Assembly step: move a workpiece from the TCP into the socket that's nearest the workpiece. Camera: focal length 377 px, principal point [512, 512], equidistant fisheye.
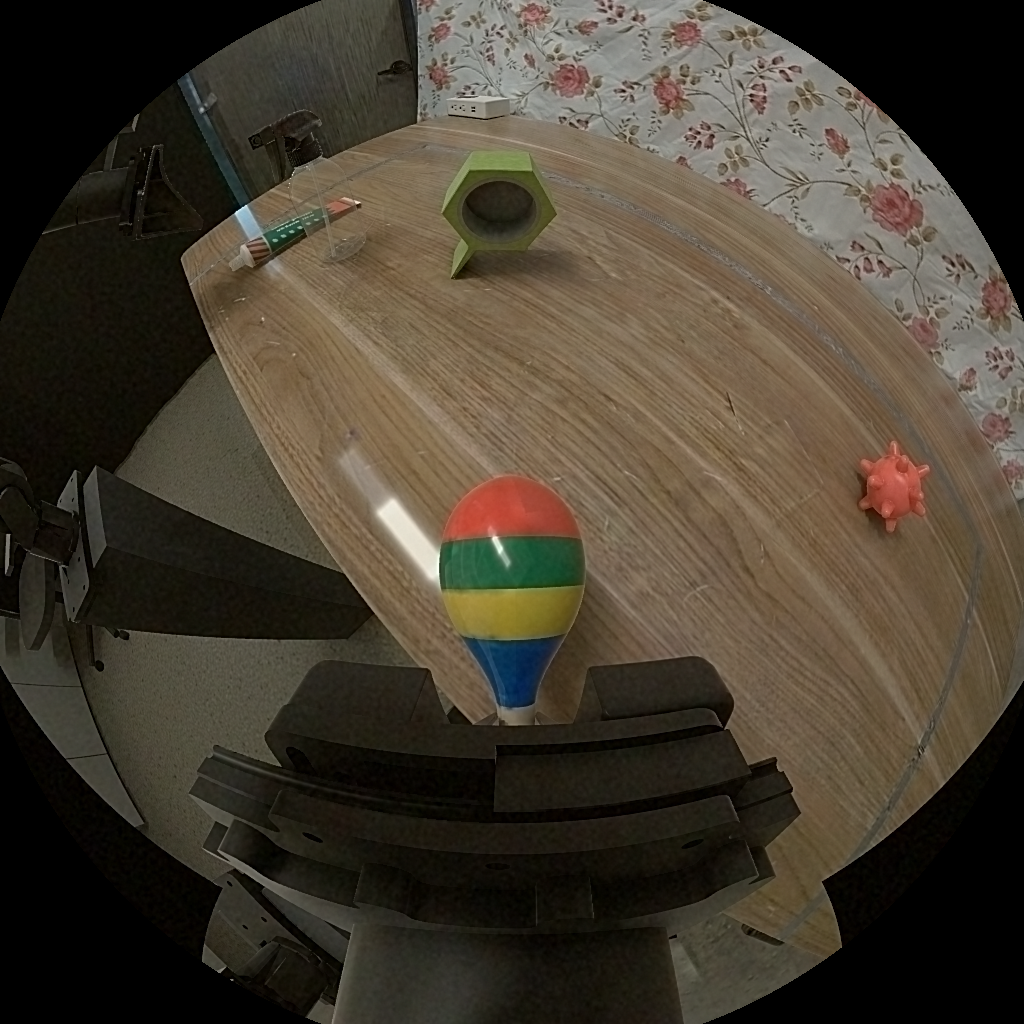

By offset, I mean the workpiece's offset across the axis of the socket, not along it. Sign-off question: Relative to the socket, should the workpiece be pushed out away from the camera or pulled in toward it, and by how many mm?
Out away from the camera, 4.7 mm
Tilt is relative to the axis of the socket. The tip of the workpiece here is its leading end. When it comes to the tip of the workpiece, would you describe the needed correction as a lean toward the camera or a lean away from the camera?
Away
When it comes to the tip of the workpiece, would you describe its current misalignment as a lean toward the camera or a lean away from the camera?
Toward
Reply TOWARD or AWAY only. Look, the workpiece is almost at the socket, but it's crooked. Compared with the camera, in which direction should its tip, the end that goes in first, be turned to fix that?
AWAY
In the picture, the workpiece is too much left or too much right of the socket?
Too much right
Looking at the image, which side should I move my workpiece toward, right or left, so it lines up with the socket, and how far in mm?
Left, 3.3 mm
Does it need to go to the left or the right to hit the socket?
left
